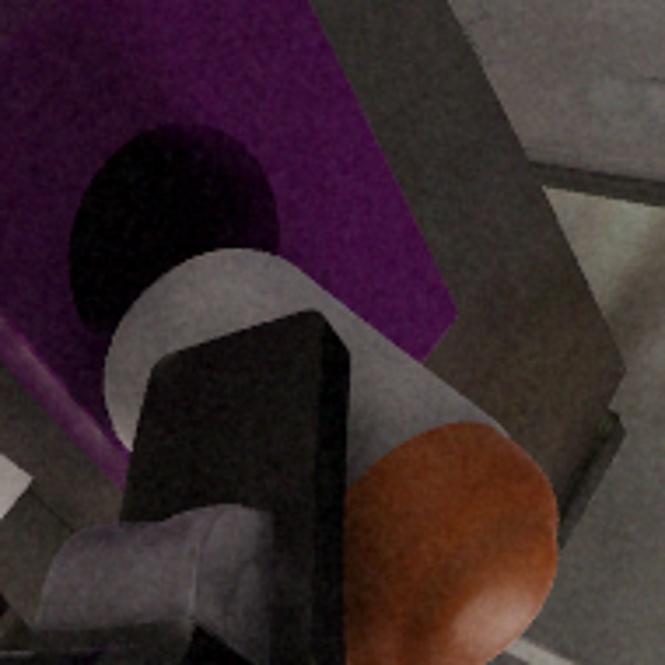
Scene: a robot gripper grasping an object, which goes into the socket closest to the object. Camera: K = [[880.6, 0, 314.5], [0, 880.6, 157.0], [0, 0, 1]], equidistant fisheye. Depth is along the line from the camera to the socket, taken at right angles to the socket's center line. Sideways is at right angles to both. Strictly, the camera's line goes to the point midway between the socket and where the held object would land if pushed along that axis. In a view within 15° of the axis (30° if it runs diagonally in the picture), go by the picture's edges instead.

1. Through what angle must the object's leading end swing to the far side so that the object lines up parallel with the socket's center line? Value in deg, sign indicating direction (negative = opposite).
-3.5
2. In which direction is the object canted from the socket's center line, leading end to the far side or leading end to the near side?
Far side
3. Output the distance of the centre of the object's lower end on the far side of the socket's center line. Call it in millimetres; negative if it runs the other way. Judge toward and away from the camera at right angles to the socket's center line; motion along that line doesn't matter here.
+8.9
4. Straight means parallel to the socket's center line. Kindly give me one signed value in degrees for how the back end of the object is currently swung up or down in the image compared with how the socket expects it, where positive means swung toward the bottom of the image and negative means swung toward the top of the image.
+11.6°
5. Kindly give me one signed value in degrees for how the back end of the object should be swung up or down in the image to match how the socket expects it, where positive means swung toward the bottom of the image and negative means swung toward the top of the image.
-11.6°
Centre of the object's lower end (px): (211, 356)
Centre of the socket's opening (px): (181, 249)
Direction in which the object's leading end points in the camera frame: [-0.55, -0.26, 0.80]
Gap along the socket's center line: 3.8 mm
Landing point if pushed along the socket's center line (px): (195, 349)
